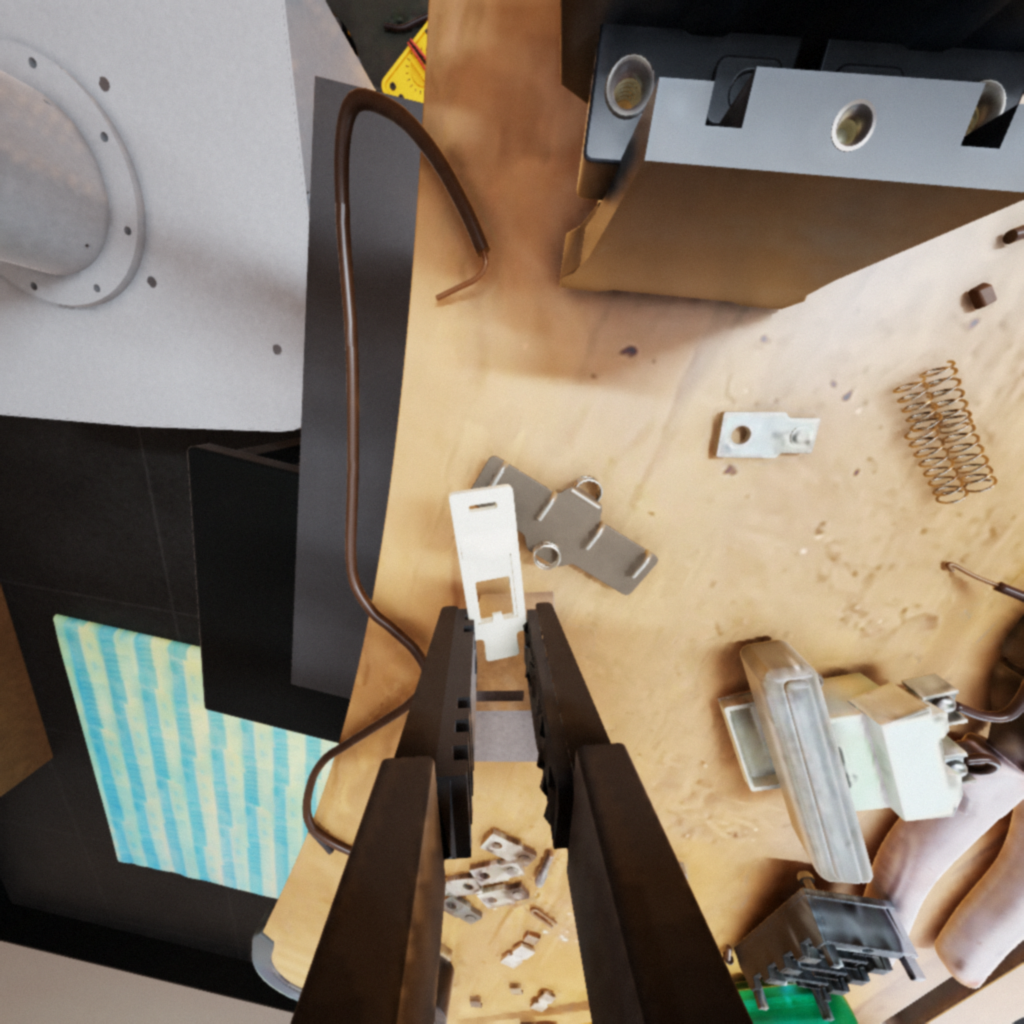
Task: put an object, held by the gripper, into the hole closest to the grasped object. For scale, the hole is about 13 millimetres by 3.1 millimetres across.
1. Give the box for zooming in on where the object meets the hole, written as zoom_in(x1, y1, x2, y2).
zoom_in(330, 440, 680, 790)
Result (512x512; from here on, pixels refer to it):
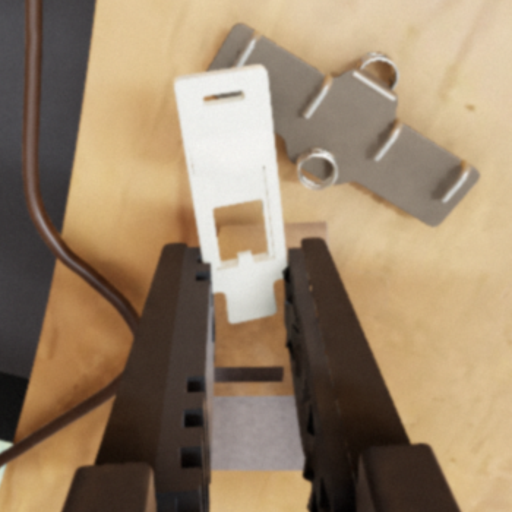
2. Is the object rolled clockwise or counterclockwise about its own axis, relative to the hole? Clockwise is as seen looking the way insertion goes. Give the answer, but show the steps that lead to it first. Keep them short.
Across its leading end, its midline runs from (227, 320) to (276, 309)
Matched to the hole, that would run from (227, 315) to (276, 314)
So it's rolled about 16° counterclockwise
Answer: counterclockwise
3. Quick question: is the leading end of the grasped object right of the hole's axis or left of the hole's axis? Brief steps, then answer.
Leading end at (252, 314), hole at (243, 374)
Gap along the axis ≈ 11.3 mm
Pushed straight in, it lands at (260, 372)
Its miss has a component of 16.9 px right
Scale that way ≈ 6.22 px/mm
Offset = 16.9 / 6.22 = 2.7 mm
Answer: right
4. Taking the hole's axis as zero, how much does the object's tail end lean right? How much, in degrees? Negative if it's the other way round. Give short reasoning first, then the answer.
Leading end at (252, 314)
30 mm back along its center line: (228, 136)
If it were straight, that would be at (227, 135)
The difference has a component of 0.7 px right
At about 7.32 px/mm, that's 0.7 / 7.32 = 0.1 mm
Its tail end leans asin(0.1 / 30) = 0° that way
Answer: 0
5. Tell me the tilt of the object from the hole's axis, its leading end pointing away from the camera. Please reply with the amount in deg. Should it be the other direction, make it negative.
1
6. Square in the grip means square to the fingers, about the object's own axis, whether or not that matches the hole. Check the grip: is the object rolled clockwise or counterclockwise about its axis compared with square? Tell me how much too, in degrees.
counterclockwise, 7°
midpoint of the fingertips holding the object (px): (245, 286)
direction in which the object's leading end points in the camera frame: [0.10, 0.94, 0.32]
